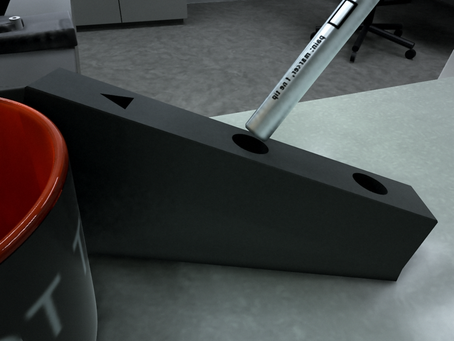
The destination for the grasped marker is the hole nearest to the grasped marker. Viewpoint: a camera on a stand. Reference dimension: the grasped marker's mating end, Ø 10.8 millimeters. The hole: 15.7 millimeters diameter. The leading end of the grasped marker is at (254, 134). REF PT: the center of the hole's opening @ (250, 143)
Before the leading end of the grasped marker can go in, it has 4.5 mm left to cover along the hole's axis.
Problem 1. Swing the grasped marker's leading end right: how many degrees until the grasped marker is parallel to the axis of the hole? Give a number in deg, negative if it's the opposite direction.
16
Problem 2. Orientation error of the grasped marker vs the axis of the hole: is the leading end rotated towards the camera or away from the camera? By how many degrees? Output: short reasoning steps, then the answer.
If it were straight, the grasped marker would be seen about 69° from end-on
It's seen about 87° from end-on
Its back end leans 87 - 69 = 18° away from the camera, so its leading end points towards the camera
=> towards, 18°
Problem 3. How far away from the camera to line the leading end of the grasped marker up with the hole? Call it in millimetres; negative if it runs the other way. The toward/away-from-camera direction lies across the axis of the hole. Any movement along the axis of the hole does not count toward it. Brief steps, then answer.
Leading end at (254, 134), hole at (250, 143)
Gap along the axis ≈ 4.5 mm
Pushed straight in, it lands at (250, 144)
Its miss has a component of 0.6 px towards the camera
Scale that way ≈ 0.96 px/mm
Offset = 0.6 / 0.96 = 0.6 mm
=> 0.6
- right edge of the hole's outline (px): (268, 151)
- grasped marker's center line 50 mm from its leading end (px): (338, 27)
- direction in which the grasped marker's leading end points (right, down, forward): [-0.61, 0.77, 0.18]
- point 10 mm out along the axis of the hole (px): (259, 121)
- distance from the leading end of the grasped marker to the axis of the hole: 0.7 mm
